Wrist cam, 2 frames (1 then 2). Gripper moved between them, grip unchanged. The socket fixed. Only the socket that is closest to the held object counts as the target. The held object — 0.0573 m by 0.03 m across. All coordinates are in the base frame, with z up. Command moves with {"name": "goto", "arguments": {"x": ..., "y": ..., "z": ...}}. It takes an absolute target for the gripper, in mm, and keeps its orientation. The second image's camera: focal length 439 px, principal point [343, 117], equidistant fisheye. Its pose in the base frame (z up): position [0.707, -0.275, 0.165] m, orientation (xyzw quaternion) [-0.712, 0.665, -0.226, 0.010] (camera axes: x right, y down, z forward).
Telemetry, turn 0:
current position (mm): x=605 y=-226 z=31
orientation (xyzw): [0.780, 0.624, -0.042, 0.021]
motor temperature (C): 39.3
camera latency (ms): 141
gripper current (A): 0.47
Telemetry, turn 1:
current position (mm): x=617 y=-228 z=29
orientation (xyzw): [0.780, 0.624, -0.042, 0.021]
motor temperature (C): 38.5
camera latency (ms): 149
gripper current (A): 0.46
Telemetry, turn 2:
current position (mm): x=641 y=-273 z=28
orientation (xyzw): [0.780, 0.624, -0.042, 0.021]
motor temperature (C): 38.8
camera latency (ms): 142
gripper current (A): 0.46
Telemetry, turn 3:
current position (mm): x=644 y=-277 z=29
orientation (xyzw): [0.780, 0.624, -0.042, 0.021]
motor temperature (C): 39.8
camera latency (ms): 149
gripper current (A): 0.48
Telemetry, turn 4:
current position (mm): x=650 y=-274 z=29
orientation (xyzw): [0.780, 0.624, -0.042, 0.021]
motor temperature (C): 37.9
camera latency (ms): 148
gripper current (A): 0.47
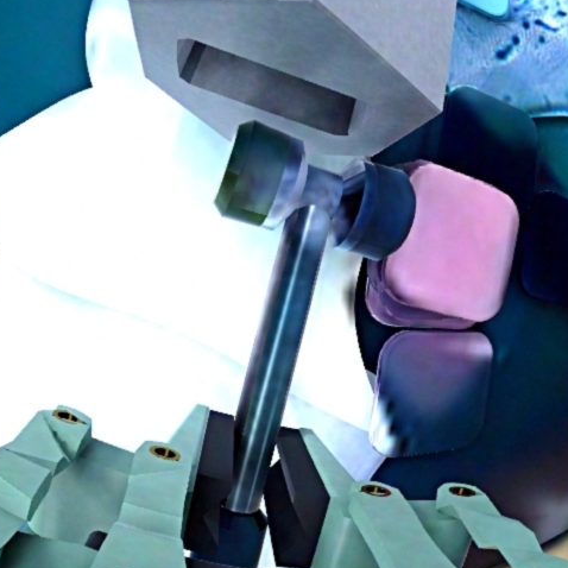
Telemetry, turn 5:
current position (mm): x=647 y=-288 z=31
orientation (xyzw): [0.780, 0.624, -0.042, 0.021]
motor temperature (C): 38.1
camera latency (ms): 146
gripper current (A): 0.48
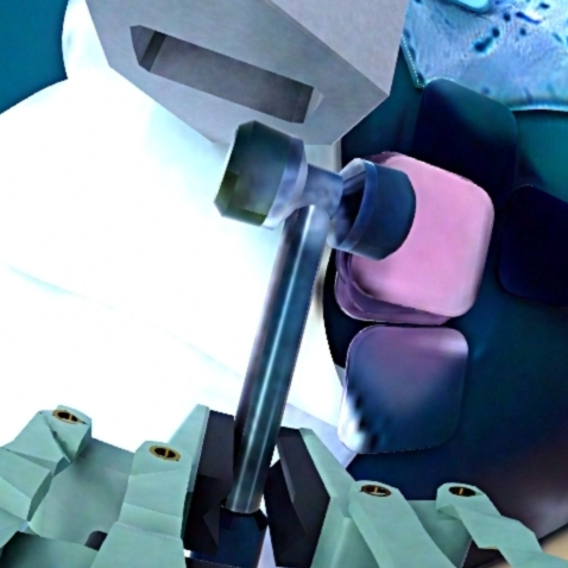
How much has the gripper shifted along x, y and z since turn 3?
x=3 y=-11 z=2
